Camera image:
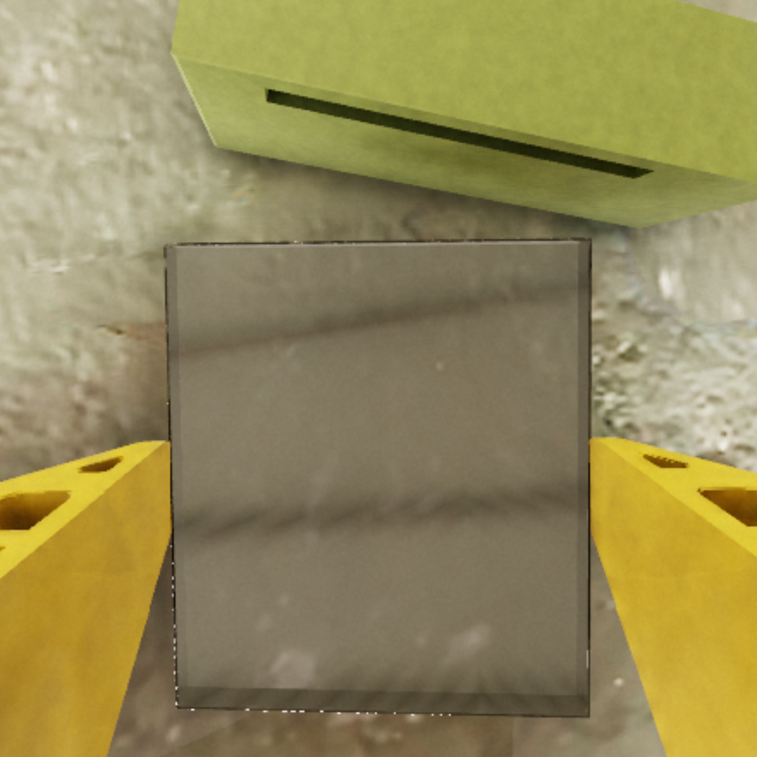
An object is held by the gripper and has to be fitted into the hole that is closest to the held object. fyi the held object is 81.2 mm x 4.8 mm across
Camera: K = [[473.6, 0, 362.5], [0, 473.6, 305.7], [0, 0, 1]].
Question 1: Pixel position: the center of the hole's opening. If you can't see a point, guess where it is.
(466, 137)
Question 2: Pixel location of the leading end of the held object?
(376, 241)
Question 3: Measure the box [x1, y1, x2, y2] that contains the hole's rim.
[264, 88, 655, 178]
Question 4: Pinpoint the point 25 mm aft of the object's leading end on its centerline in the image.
(377, 369)
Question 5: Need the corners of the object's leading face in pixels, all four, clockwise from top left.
(163, 243), (591, 237), (579, 240), (174, 245)
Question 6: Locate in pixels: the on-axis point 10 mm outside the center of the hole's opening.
(459, 184)
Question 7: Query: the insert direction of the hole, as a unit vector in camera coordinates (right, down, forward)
[0.14, -0.99, 0.03]
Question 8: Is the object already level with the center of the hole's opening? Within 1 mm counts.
No
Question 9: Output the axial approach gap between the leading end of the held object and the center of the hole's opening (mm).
25.0
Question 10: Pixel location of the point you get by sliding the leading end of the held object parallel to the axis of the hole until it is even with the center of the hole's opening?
(394, 116)
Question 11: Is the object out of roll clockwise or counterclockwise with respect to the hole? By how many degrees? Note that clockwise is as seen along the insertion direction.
8.9 degrees counterclockwise
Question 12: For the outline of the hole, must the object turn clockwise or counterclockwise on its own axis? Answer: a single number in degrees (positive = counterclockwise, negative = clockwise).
-8.9
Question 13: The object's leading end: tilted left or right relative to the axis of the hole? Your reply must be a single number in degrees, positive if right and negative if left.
-8.6
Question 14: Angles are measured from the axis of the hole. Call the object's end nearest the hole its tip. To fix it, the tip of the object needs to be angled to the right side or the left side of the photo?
It needs to be angled to the right side.
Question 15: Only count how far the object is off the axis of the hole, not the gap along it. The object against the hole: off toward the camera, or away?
toward the camera
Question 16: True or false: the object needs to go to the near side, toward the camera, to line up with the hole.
False
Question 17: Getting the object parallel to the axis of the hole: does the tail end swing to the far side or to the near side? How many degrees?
4.3 degrees to the near side
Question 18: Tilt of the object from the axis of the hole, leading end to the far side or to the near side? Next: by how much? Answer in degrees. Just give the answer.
4.3 degrees to the near side
